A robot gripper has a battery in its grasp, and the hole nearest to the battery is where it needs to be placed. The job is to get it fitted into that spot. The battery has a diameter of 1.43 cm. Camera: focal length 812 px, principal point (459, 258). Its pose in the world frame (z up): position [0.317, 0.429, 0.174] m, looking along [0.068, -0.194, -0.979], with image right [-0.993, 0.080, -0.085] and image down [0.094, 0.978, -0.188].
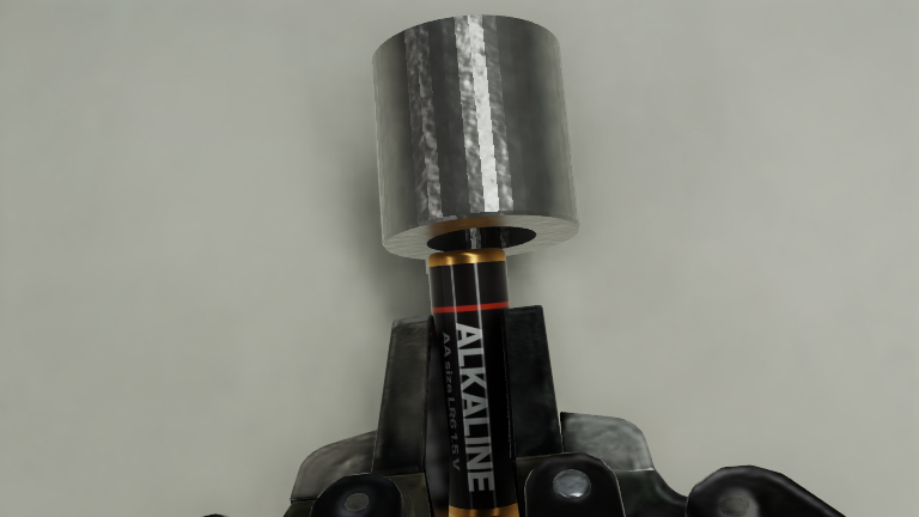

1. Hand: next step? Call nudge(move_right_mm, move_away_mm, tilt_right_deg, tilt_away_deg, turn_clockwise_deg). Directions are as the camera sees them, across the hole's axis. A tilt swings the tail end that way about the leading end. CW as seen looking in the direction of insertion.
nudge(2.9, -1.6, 0, -10, 0)
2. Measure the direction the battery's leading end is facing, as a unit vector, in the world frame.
[-0.01, -0.99, 0.17]
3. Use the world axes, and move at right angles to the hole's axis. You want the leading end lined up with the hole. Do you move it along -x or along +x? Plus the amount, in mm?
3 mm -x
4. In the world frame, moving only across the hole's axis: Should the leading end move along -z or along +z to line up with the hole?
+z
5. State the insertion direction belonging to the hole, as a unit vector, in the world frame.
[0.00, -1.00, 0.00]
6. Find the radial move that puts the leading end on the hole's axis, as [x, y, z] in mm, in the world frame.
[-3.0, 0.0, 1.5]
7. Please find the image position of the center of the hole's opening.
(481, 240)
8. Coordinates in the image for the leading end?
(466, 250)
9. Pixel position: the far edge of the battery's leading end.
(466, 252)
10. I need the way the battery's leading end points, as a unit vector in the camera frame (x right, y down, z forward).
[-0.08, -1.00, 0.03]
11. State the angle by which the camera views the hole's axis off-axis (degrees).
78
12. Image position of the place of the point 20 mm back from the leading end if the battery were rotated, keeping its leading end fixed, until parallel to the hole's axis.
(475, 363)
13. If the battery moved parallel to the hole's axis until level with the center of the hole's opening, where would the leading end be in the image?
(465, 243)
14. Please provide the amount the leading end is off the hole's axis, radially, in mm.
3
